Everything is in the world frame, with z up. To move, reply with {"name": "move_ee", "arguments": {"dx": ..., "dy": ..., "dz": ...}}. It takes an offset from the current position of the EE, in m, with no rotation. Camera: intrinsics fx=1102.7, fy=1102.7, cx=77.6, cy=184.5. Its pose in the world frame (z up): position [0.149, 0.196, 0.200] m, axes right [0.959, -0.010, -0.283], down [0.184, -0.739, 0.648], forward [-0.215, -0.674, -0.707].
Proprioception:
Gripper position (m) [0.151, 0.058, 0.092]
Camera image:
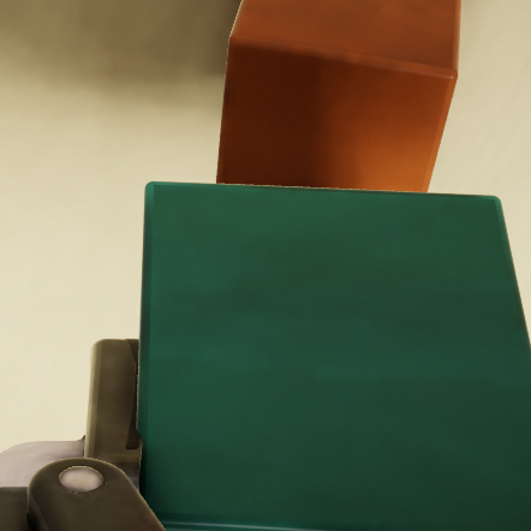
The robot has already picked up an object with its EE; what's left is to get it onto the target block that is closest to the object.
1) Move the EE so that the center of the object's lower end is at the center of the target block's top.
{"name": "move_ee", "arguments": {"dx": 0.000, "dy": 0.000, "dz": -0.035}}

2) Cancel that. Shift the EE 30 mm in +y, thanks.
{"name": "move_ee", "arguments": {"dx": 0.000, "dy": 0.030, "dz": 0.000}}
